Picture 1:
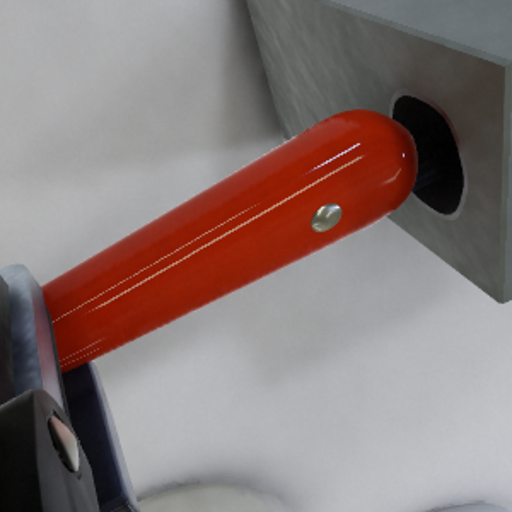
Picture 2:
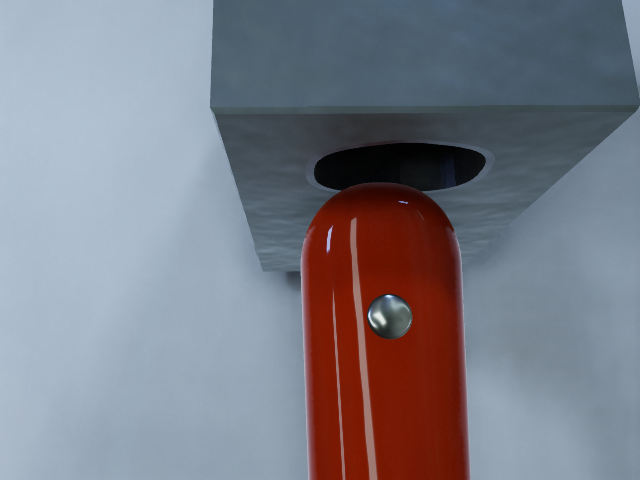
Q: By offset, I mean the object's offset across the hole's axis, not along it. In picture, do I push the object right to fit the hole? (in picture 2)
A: Yes
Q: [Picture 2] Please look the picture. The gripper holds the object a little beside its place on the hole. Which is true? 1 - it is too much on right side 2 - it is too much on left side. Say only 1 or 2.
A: 2
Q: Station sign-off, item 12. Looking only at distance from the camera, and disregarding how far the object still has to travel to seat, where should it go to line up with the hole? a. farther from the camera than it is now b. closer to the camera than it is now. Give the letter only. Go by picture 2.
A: b
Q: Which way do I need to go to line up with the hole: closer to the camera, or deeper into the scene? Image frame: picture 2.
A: Closer to the camera.
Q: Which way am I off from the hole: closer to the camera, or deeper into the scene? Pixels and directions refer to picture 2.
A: Deeper into the scene.
